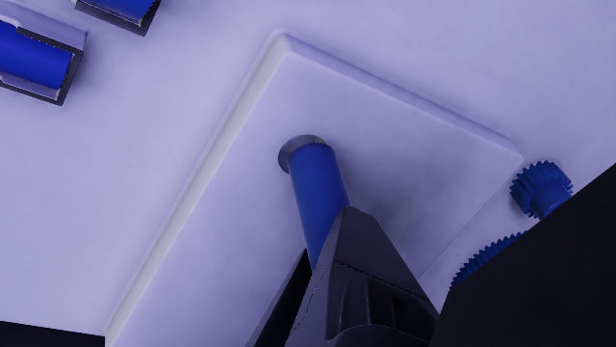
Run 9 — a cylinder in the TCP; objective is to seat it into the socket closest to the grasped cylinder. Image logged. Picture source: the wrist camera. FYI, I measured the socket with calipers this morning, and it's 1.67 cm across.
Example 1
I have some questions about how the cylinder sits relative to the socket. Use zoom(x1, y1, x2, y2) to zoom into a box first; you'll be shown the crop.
zoom(220, 100, 370, 250)
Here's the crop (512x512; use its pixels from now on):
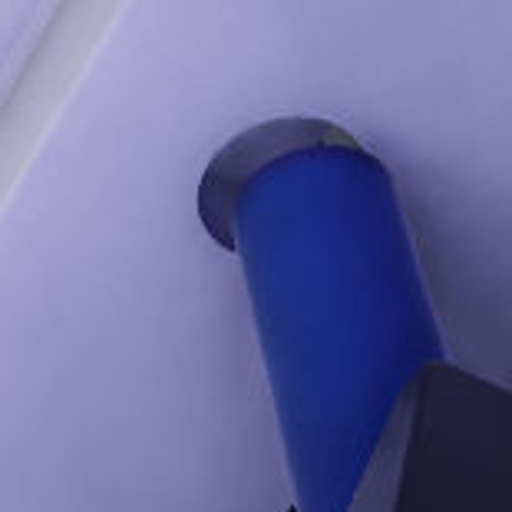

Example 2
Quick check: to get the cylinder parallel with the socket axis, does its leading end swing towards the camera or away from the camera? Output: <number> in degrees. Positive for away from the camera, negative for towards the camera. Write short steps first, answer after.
If it were straight, the cylinder would be seen about 40° from end-on
It's seen about 46° from end-on
Its tail end leans 46 - 40 = 6° away from the camera, so its leading end points towards the camera
Answer: 6

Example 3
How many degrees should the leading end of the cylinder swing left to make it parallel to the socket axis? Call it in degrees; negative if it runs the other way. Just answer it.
4

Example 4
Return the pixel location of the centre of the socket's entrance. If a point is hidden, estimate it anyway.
[284, 191]

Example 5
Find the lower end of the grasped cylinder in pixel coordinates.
[312, 203]

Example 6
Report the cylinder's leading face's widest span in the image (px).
169 px

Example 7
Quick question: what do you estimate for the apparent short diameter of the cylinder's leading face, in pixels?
116 px

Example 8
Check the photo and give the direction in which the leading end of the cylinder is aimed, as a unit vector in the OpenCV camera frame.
[-0.18, -0.71, 0.68]

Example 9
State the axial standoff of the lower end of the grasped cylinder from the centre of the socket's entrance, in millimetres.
2.6 mm

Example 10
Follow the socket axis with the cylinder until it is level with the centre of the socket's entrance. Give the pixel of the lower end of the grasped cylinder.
[306, 187]

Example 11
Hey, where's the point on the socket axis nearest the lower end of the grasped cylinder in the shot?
[290, 207]
